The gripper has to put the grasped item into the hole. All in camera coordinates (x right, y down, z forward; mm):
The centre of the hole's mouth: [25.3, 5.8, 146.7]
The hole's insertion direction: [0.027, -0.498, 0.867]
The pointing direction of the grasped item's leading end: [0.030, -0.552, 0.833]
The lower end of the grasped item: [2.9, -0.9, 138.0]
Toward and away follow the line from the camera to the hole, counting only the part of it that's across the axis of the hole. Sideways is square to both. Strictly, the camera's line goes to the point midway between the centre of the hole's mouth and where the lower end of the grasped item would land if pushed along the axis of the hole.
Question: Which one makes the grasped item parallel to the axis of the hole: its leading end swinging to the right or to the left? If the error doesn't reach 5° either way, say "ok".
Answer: ok

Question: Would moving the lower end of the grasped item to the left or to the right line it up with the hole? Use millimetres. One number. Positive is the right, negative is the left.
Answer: 21

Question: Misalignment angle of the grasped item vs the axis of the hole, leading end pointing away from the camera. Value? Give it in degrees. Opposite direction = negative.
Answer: -4

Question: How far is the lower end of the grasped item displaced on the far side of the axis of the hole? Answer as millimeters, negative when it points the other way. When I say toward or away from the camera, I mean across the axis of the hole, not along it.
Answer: -13
